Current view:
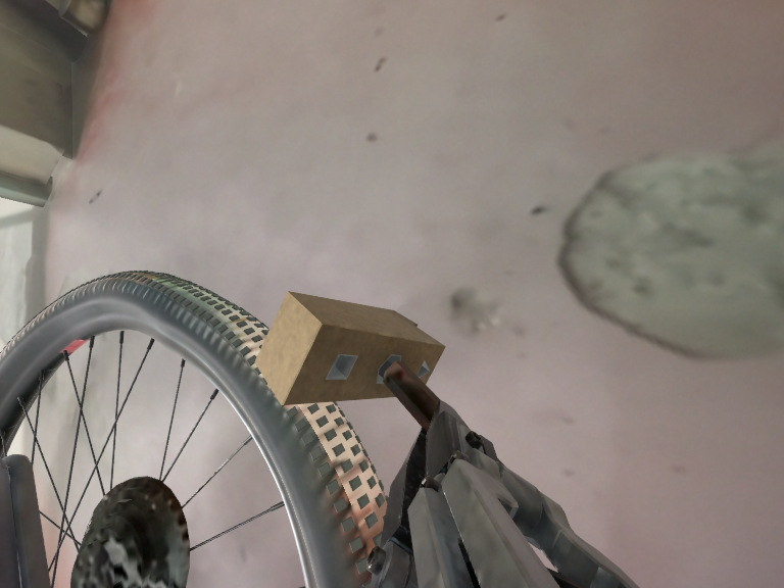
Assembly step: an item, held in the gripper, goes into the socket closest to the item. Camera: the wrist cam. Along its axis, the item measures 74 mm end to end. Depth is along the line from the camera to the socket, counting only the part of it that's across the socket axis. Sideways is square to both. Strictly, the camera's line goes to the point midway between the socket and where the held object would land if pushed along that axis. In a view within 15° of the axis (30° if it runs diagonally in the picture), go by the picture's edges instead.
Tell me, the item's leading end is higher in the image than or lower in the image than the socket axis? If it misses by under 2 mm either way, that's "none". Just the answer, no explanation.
none
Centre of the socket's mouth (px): [389, 369]
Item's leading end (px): [392, 371]
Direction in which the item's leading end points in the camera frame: [-0.63, -0.48, 0.61]
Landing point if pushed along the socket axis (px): [389, 368]
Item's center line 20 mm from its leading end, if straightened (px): [419, 394]
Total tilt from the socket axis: 5°
